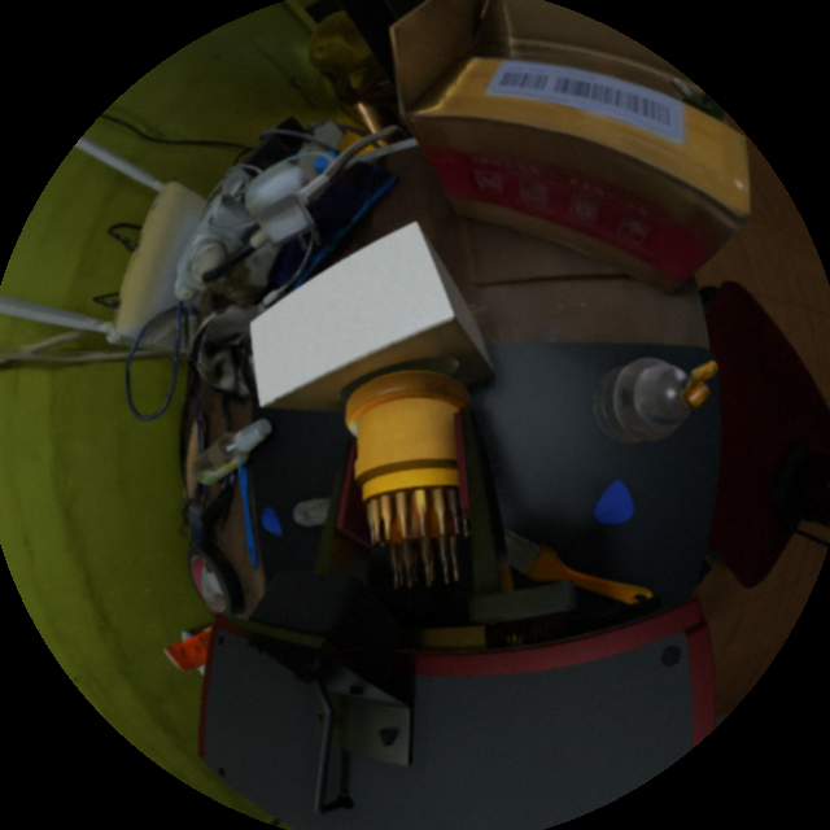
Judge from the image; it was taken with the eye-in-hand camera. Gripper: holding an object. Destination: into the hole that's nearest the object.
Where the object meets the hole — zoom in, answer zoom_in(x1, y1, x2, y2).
zoom_in(190, 260, 550, 620)
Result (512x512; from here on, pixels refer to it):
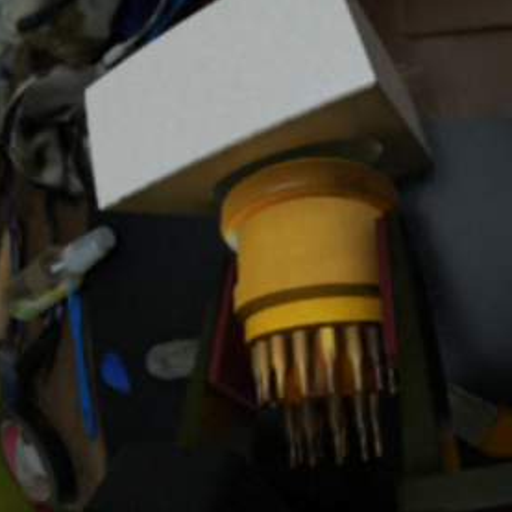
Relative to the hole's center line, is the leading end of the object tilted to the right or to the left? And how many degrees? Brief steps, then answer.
Leading end at (309, 207)
50 mm back along its center line: (325, 361)
If it were straight, that would be at (352, 355)
The difference has a component of 25.7 px to the left
At about 3.35 px/mm, that's 25.7 / 3.35 = 7.7 mm
Its back end leans asin(7.7 / 50) = 9° that way, so its leading end points to the right
=> 9 degrees right
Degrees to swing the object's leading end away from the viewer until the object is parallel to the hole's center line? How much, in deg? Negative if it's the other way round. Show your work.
If it were straight, the object would be seen about 80° from end-on
It's seen about 59° from end-on
Its back end leans 80 - 59 = 21° toward the viewer, so its leading end points away from the viewer
=> -21
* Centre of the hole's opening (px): (296, 175)
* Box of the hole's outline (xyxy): [209, 138, 381, 204]
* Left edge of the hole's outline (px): (212, 200)
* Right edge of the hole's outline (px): (381, 152)
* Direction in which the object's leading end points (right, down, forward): [-0.10, -0.87, 0.48]
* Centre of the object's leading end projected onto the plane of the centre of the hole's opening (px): (300, 173)
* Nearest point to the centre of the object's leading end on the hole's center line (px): (305, 208)
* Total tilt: 23 degrees
